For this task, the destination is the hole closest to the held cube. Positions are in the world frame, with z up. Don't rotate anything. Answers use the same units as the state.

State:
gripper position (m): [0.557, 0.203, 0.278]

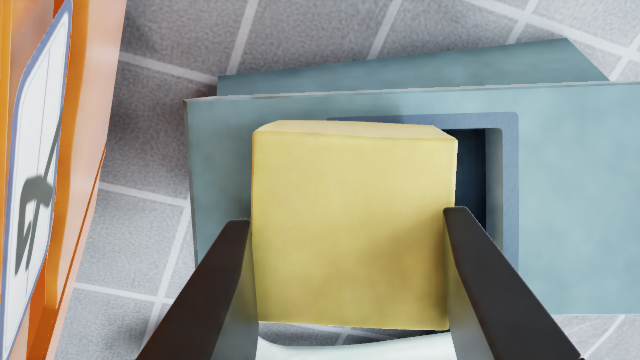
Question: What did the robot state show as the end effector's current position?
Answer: [0.557, 0.203, 0.278]
